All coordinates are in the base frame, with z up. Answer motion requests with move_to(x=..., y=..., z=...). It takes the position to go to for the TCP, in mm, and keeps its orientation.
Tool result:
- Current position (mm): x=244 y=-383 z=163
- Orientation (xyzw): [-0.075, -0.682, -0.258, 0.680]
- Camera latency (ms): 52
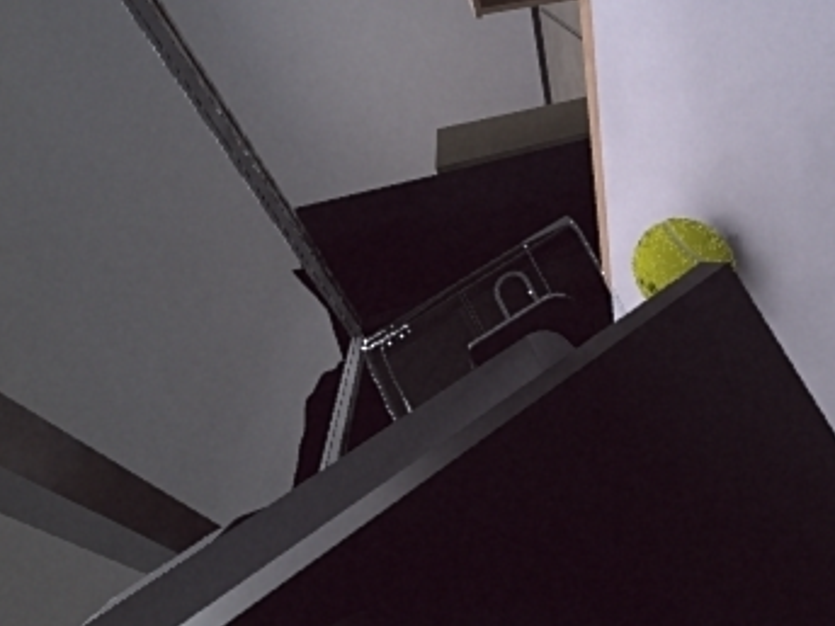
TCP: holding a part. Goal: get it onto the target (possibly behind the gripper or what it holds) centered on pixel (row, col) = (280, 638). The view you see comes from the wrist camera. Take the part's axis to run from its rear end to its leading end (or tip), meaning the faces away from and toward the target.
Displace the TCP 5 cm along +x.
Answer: move_to(x=294, y=-383, z=163)
